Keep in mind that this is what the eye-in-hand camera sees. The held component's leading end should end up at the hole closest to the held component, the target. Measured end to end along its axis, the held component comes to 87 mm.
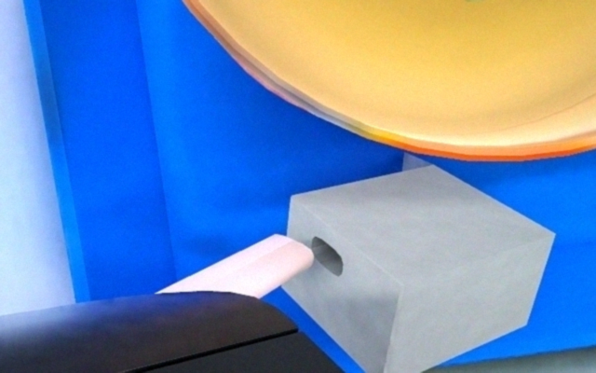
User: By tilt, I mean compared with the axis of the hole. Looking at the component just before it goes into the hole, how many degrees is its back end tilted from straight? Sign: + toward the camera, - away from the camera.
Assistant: +26°
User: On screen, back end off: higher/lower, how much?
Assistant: Lower, 8°
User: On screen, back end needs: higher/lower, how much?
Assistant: Higher, 8°
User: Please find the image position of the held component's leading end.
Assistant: (295, 248)
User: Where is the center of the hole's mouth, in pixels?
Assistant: (326, 256)
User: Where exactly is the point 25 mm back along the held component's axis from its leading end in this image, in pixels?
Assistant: (232, 283)
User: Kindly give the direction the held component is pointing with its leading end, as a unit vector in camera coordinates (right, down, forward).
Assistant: [0.49, -0.19, 0.85]
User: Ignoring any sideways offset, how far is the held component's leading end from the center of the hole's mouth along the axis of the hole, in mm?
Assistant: 7.8 mm
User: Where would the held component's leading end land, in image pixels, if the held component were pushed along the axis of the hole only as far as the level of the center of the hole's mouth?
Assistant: (322, 241)
